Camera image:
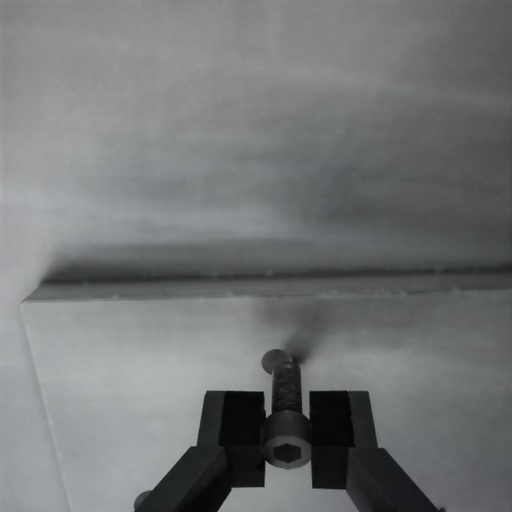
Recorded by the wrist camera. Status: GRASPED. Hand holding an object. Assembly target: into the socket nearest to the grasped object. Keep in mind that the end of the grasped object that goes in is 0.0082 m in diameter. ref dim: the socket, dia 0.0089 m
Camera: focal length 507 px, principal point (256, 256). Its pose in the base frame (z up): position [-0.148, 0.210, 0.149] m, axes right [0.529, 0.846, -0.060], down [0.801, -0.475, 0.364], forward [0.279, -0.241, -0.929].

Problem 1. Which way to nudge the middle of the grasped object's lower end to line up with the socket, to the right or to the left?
Left

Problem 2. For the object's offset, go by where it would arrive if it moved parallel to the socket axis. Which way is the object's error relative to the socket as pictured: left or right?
Right

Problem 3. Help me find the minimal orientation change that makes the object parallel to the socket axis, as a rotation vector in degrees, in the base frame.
[-4, -9, 0]

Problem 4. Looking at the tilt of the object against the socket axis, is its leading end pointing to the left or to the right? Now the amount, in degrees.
Left, 1°

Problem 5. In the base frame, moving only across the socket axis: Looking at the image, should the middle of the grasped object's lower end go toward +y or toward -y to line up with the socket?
-y

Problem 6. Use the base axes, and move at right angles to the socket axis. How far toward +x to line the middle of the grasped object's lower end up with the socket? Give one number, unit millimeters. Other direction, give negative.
-1.4

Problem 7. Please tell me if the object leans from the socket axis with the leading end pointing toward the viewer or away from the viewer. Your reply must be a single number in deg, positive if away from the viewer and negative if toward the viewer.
-10

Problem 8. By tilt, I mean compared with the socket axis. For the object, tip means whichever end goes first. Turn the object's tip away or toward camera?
away

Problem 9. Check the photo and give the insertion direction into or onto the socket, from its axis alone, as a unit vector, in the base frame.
[0.00, 0.00, -1.00]
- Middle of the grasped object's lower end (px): (286, 370)
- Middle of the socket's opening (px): (276, 362)
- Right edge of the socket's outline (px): (292, 363)
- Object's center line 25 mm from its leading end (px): (287, 442)
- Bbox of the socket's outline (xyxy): [261, 349, 291, 375]
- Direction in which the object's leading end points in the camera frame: [0.04, -0.52, 0.85]
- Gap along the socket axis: 3.9 mm
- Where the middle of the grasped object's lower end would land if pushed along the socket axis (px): (286, 362)
